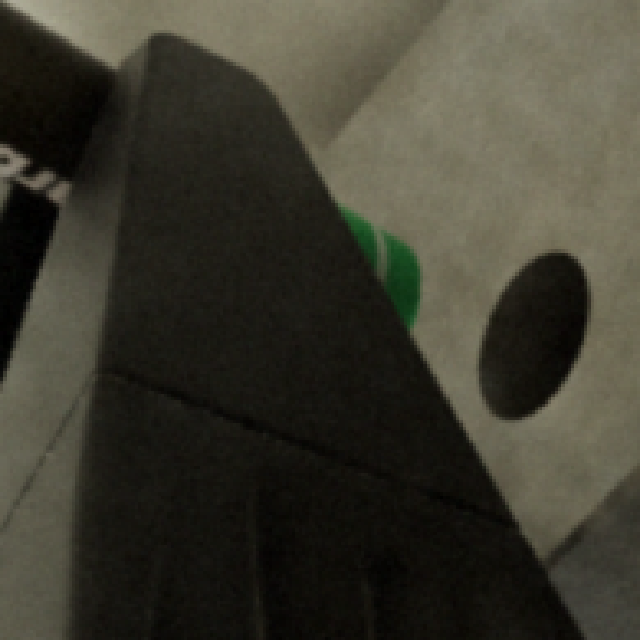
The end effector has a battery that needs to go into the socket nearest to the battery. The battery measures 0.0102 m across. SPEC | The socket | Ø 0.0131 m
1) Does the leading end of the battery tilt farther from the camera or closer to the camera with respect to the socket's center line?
Farther
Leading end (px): [379, 310]
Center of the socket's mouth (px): [532, 333]
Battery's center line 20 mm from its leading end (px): [169, 186]
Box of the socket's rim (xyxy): [479, 252, 589, 420]
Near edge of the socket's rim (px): [577, 359]
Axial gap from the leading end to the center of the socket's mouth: 12.5 mm
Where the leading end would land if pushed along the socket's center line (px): [514, 393]
